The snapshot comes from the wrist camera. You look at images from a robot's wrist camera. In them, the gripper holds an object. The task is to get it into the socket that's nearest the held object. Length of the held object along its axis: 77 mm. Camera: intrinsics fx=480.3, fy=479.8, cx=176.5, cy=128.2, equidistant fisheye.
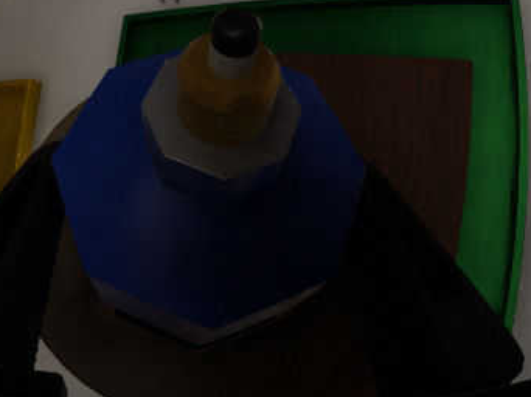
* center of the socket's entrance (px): [200, 225]
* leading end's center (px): [201, 219]
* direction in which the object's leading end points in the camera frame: [-0.02, 0.51, 0.86]
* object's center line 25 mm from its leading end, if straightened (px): [207, 188]
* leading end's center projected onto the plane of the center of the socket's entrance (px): [201, 223]

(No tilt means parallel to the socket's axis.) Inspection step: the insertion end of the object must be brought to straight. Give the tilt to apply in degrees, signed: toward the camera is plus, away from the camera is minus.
-4.2°

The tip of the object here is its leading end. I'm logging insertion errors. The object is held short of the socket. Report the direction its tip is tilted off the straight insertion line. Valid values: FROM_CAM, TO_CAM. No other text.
TO_CAM
